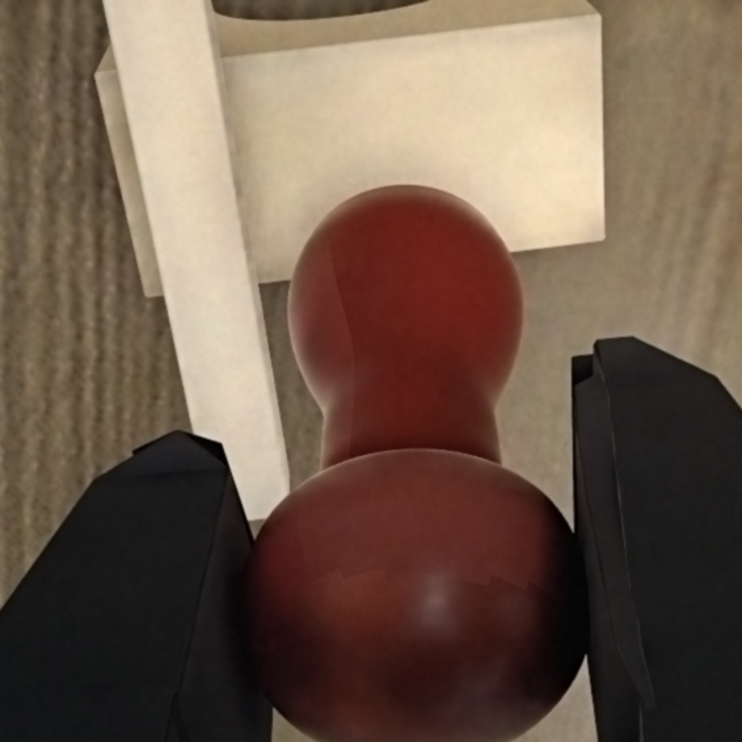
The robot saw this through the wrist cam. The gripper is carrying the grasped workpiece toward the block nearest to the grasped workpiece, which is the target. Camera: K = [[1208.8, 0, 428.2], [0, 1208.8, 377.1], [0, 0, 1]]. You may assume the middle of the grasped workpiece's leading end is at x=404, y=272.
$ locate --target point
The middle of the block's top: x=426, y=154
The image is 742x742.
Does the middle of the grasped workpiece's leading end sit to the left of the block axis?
Yes
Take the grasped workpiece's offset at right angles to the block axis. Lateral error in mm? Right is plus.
-5.9 mm
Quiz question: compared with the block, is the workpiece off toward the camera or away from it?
Away from it
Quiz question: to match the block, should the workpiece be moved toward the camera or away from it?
Toward it
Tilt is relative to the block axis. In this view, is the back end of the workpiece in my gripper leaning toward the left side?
Yes
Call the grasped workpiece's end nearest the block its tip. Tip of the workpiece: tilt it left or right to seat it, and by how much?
Left by 6°
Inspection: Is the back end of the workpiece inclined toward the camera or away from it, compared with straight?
The back end is inclined 8° away from the camera.
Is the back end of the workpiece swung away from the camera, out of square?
Yes
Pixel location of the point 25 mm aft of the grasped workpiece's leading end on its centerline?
x=409, y=421
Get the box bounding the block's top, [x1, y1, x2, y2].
[225, 12, 606, 285]
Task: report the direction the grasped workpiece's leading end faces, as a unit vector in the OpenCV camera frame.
[-0.03, -0.62, 0.78]
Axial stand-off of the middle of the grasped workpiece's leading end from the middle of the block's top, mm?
23.0 mm
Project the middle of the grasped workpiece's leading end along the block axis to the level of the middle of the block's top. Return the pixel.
x=388, y=197
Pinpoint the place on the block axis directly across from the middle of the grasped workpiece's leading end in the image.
x=448, y=224
